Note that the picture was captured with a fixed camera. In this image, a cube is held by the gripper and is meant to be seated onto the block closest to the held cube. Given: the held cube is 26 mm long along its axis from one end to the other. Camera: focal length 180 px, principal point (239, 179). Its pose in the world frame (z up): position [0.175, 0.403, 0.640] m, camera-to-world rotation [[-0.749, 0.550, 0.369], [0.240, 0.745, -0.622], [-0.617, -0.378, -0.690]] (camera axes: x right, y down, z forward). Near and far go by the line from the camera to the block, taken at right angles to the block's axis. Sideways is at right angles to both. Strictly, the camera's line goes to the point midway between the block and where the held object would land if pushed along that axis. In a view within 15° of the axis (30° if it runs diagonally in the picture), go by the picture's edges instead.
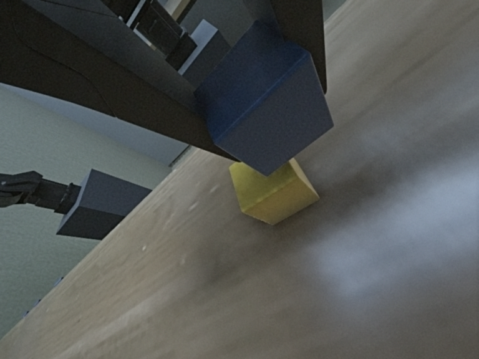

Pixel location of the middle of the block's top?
(256, 170)
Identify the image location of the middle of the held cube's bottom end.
(280, 131)
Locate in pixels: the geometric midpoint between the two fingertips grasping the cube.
(279, 122)
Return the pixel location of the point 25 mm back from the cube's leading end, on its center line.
(238, 80)
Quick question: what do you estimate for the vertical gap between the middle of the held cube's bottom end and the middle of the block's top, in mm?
11.6 mm
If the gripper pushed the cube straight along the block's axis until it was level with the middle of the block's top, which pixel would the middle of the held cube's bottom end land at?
(293, 147)
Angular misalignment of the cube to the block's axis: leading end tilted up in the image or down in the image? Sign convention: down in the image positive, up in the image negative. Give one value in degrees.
-1
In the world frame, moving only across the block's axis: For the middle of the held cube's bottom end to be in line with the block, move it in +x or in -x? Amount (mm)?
+x, 18.0 mm
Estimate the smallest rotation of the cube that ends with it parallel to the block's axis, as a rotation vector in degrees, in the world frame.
[7, 0, 0]
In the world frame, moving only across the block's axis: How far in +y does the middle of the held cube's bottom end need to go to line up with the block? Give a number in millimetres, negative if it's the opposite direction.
-1.5
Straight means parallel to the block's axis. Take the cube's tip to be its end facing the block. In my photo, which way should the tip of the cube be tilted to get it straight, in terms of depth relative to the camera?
Toward the camera
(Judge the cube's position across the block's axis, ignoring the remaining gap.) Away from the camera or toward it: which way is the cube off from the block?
toward
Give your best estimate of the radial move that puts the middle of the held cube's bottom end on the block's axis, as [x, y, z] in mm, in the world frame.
[18.0, -1.5, 0.0]
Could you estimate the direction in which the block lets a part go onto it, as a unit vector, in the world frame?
[0.00, 0.00, -1.00]
